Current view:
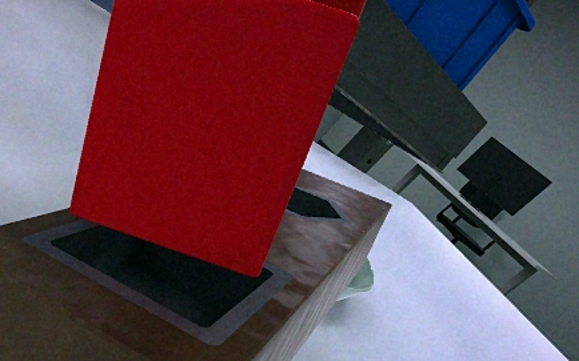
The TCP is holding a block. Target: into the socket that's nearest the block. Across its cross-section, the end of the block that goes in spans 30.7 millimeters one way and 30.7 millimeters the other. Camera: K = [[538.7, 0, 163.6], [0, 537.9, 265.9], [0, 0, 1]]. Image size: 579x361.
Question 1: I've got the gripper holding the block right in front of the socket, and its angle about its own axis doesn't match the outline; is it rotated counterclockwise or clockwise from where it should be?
It's rotated 19° counterclockwise from where it should be.
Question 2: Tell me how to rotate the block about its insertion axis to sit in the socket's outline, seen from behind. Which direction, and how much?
Clockwise, 19 degrees
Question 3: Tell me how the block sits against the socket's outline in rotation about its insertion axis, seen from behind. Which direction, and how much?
Counterclockwise, 19 degrees
